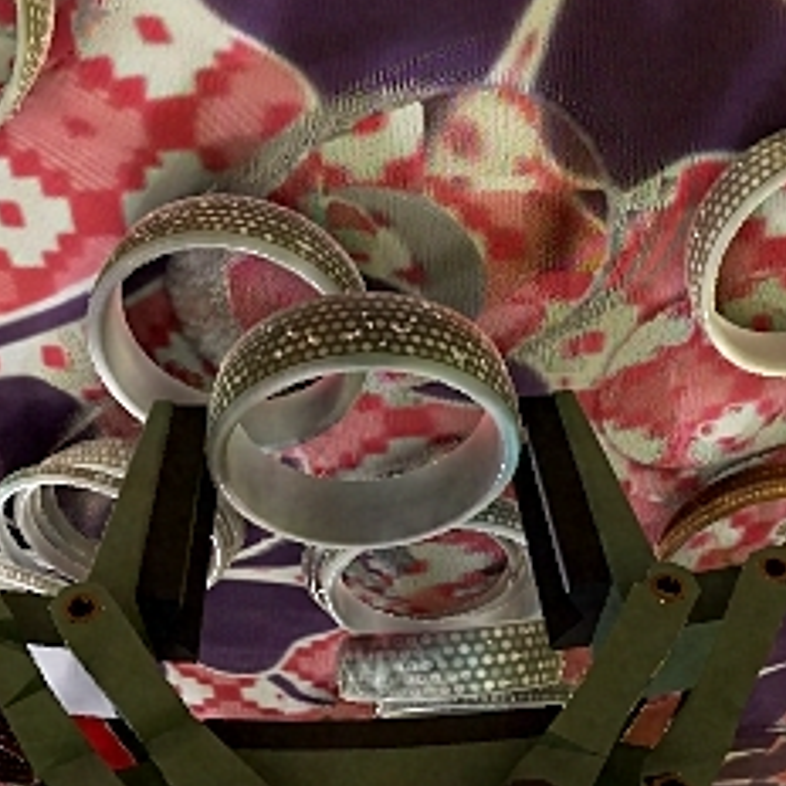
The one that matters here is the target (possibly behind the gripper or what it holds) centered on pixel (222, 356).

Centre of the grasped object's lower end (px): (361, 400)
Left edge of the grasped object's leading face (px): (212, 385)
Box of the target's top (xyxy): [85, 234, 366, 457]
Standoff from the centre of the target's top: 5.6 mm
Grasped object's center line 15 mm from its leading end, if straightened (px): (359, 448)
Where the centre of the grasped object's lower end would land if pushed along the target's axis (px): (362, 383)
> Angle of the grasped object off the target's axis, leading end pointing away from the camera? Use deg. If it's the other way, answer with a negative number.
-5
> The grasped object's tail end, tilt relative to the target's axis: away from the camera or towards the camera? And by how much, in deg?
Away, 5°
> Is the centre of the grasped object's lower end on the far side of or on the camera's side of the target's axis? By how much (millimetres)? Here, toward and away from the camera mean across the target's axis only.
Far side, 1.4 mm
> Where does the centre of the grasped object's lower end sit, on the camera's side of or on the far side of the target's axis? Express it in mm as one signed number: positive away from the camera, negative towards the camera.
+1.4
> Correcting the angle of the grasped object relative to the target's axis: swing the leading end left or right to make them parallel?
Right
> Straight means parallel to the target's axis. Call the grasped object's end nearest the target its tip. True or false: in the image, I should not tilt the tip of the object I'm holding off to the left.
True
